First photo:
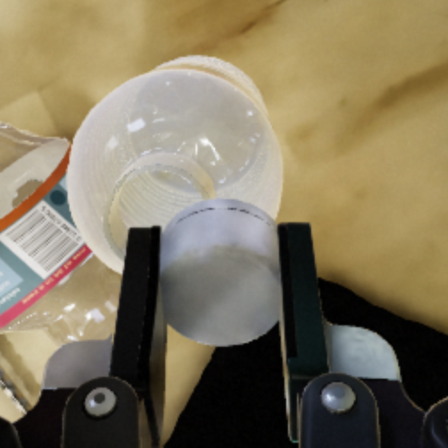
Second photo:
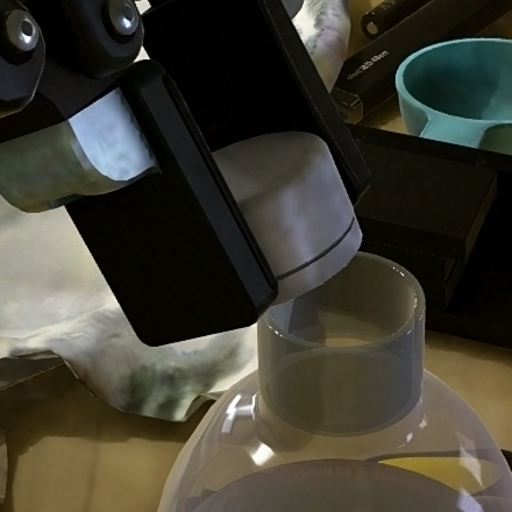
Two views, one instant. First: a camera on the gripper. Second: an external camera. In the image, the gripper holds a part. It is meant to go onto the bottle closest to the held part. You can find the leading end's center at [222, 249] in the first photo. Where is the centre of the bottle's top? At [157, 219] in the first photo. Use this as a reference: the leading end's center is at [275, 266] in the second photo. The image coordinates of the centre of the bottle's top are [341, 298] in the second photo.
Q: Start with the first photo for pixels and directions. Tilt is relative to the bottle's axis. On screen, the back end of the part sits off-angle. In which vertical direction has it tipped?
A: Down
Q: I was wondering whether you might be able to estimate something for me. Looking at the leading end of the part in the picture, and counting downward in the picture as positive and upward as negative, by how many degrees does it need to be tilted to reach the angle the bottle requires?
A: +22°
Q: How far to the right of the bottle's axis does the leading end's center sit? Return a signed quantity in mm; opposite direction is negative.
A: 15.2
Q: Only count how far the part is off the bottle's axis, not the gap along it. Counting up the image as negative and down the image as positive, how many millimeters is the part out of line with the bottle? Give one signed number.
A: +2.8 mm
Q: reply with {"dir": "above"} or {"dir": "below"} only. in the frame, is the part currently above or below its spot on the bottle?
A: {"dir": "below"}
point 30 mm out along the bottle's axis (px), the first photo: [142, 256]
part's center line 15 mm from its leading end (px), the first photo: [220, 297]
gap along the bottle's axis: 14.6 mm
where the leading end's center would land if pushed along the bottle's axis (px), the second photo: [277, 348]
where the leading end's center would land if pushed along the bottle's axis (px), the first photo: [223, 231]
